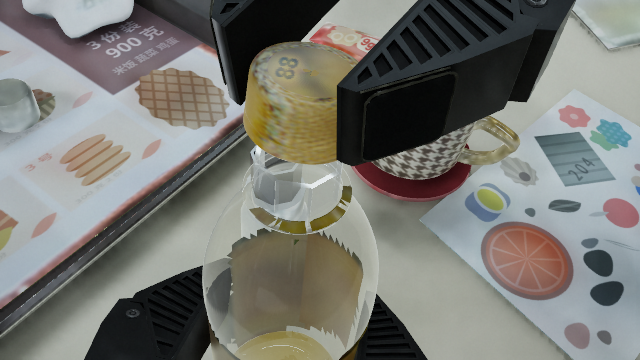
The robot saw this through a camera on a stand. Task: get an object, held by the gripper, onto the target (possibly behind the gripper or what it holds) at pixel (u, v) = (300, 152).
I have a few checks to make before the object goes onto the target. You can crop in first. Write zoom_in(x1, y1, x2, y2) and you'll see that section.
zoom_in(220, 50, 410, 240)
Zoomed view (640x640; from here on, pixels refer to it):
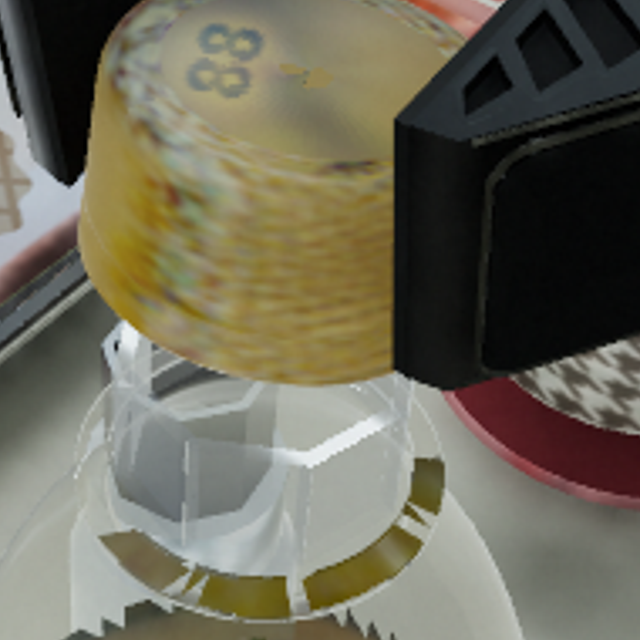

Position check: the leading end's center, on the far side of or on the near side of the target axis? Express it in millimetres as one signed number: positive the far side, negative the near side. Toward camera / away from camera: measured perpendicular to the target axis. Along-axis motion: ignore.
0.3

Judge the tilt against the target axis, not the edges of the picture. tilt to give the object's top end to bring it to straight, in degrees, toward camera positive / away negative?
+7.9°

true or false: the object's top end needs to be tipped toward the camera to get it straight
true

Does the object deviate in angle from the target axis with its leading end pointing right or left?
left

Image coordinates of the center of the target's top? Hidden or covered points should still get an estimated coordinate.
(269, 344)

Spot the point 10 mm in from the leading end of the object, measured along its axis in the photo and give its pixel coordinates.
(298, 149)

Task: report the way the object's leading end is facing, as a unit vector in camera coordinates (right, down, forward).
[-0.16, 0.73, 0.66]

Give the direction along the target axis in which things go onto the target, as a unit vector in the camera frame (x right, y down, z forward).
[-0.08, 0.64, 0.76]

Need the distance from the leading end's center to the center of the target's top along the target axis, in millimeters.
9.7

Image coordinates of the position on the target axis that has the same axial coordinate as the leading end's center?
(276, 259)

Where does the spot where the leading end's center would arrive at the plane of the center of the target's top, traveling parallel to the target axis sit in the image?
(272, 342)

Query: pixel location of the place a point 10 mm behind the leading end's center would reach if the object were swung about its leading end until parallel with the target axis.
(286, 159)
